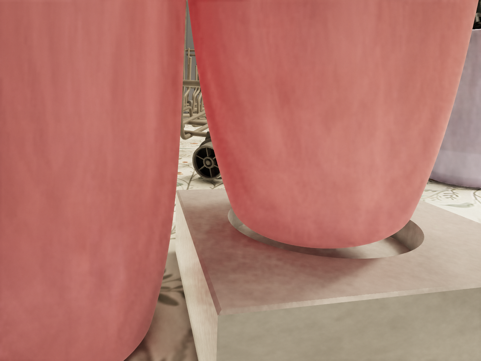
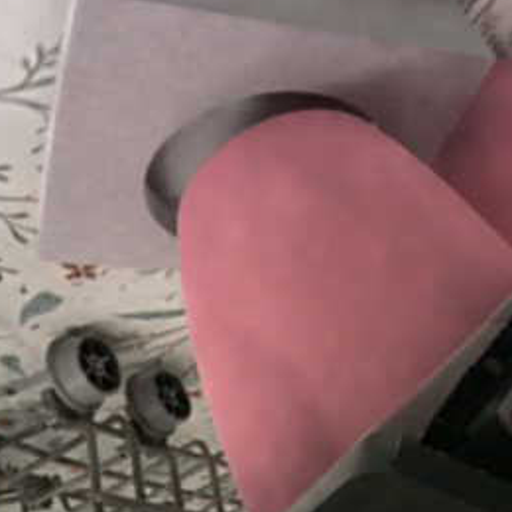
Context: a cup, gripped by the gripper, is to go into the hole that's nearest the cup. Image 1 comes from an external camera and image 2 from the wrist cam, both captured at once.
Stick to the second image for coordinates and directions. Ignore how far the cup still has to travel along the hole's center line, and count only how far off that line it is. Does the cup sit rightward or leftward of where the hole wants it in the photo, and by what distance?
Rightward, 3.3 mm
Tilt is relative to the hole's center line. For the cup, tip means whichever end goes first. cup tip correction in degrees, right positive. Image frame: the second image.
10
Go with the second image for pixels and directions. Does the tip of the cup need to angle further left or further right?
Further right
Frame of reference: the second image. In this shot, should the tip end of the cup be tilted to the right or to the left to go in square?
It should be tilted to the right.
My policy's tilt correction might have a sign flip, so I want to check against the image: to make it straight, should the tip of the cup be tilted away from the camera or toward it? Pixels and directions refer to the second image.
The tip should be tilted toward the camera.
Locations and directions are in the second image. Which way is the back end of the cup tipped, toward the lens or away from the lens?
Toward the lens
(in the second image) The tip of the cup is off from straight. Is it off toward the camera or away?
away
